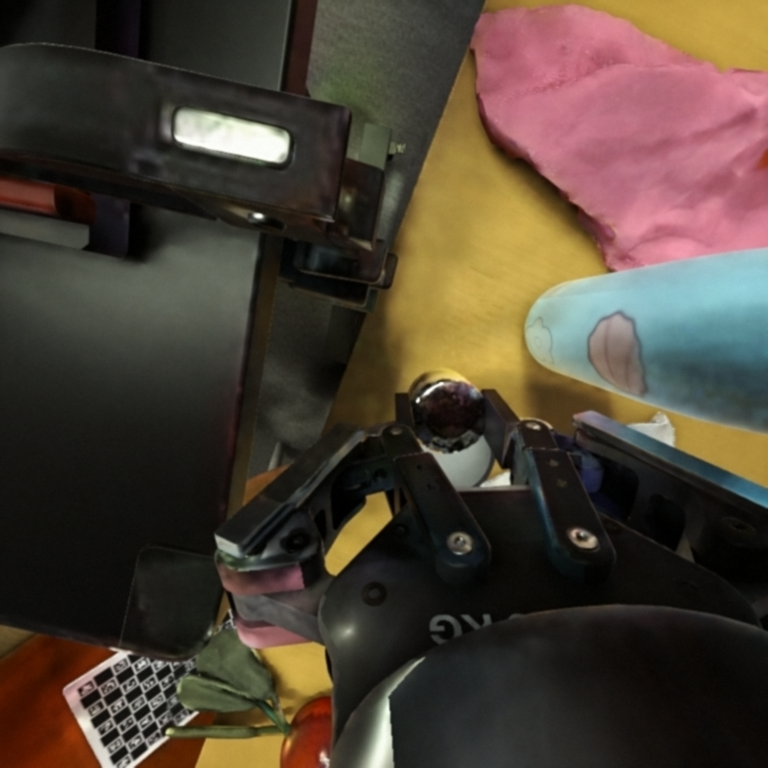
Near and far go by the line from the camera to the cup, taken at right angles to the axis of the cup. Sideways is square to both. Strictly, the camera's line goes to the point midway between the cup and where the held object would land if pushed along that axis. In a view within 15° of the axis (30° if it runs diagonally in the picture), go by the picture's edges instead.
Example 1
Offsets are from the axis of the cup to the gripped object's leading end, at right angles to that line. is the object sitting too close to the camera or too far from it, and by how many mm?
too close to the camera, 34 mm
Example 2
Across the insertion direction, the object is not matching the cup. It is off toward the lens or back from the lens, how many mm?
Toward the lens, 34 mm.
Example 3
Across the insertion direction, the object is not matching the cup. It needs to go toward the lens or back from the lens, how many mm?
Back from the lens, 34 mm.
